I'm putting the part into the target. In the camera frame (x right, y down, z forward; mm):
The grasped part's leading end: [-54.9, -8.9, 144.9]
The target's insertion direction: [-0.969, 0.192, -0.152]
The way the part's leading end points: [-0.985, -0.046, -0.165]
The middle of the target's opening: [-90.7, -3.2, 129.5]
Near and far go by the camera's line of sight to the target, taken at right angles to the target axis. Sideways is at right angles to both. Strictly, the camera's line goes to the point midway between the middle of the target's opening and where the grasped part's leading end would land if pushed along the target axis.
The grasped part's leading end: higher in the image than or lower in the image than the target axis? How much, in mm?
2.7 mm lower

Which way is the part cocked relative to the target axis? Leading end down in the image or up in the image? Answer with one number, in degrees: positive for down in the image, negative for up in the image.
-13.7

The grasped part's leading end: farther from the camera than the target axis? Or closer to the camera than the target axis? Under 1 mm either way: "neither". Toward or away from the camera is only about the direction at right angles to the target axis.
farther
